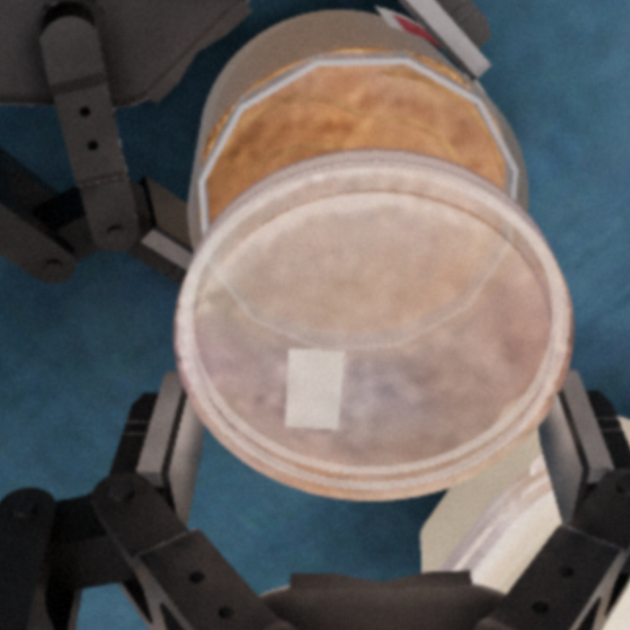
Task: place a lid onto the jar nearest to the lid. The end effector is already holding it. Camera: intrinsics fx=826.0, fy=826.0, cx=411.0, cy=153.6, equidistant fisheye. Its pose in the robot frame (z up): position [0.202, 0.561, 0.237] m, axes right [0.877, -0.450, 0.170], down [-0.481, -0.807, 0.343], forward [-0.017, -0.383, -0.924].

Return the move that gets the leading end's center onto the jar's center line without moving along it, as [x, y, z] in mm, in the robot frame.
[8.4, 15.2, 0.0]
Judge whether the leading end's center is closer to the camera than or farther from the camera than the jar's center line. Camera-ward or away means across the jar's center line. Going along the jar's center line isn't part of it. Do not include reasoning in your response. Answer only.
Farther
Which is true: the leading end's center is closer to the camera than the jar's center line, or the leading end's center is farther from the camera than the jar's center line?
Farther
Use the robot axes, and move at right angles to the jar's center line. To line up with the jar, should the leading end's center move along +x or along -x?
+x
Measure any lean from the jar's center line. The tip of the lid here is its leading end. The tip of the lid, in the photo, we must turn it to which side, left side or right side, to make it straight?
left
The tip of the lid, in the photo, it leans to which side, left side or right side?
right
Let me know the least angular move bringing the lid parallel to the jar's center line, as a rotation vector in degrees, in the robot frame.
[3, 5, 0]
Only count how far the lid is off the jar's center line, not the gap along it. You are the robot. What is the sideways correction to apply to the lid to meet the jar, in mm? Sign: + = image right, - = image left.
+4.0 mm
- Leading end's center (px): (373,328)
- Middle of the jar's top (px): (361,215)
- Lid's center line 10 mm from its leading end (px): (374,353)
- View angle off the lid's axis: 33°
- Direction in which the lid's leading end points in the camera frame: [-0.06, -0.35, 0.93]
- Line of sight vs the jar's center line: 25°
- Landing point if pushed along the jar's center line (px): (361,278)
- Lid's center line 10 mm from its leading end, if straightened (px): (379,353)
